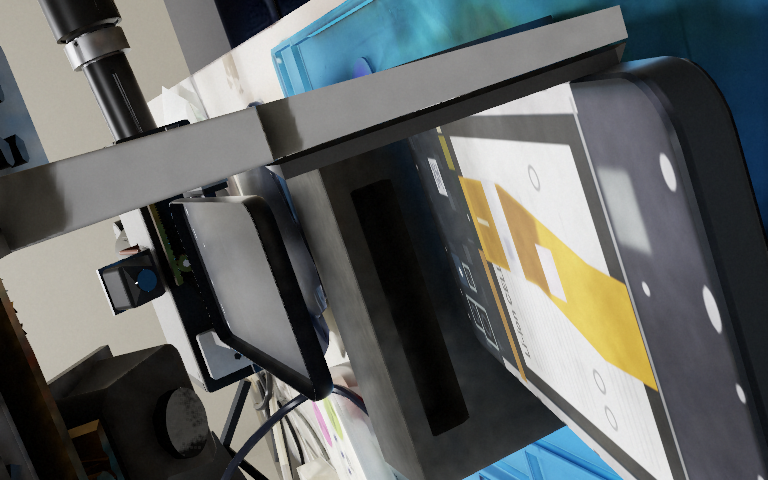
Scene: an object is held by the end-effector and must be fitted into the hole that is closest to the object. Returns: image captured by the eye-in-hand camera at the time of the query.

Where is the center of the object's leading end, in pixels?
(446, 218)
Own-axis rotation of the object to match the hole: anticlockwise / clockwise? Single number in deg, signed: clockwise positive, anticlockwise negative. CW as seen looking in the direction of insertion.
1
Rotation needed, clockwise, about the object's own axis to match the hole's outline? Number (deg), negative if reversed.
1
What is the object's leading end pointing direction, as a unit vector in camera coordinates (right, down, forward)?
[-0.15, -0.13, 0.98]
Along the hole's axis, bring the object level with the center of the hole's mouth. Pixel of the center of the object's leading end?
(430, 218)
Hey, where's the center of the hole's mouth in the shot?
(412, 309)
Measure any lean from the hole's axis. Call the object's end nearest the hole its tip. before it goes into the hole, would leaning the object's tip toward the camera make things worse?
no
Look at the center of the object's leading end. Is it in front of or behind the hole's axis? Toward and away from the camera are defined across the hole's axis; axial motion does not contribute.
behind
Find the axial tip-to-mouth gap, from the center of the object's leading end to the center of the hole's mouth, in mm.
11.2 mm
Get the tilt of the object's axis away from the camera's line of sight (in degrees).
14 degrees
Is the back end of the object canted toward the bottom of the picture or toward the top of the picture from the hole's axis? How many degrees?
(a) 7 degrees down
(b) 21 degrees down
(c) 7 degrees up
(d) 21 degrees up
a
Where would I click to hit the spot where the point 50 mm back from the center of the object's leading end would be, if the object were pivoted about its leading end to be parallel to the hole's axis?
(535, 223)
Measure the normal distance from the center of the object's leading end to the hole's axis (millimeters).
28.1 mm
